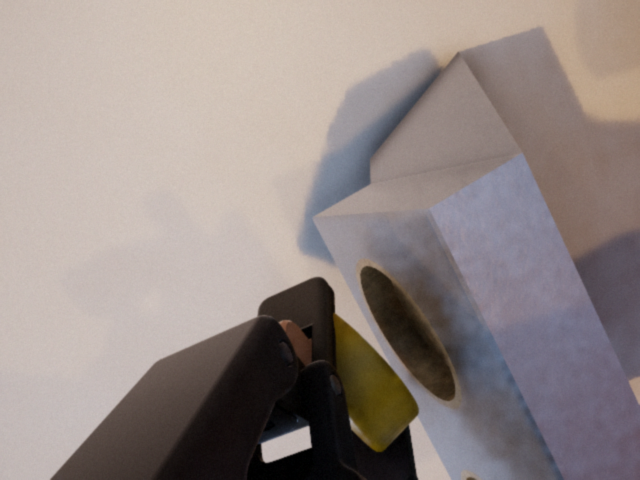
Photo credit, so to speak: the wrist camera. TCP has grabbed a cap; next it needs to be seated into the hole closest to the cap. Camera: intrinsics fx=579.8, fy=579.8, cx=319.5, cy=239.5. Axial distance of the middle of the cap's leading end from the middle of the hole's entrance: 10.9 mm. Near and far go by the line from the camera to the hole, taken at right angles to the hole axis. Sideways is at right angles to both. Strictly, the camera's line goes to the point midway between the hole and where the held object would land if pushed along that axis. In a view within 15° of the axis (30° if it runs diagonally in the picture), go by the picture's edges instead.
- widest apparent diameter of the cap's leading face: 151 px
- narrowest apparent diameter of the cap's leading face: 23 px
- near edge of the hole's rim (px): [424, 320]

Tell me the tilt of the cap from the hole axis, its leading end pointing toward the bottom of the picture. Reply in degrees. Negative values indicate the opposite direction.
-11

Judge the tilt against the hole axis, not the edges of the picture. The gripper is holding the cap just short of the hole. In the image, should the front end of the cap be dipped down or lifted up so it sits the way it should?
down
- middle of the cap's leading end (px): [367, 356]
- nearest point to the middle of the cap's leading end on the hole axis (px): [372, 354]
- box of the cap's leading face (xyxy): [316, 300, 421, 412]
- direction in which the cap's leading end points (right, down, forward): [0.73, -0.64, 0.23]
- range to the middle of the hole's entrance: 16.4 cm
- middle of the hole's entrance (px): [404, 333]

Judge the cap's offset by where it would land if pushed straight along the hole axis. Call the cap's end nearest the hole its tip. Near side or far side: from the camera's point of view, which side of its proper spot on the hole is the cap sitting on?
Far side

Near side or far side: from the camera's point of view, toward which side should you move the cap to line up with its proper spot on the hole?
Near side
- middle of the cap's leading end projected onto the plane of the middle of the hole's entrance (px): [398, 335]
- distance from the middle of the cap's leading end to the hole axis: 7.2 mm
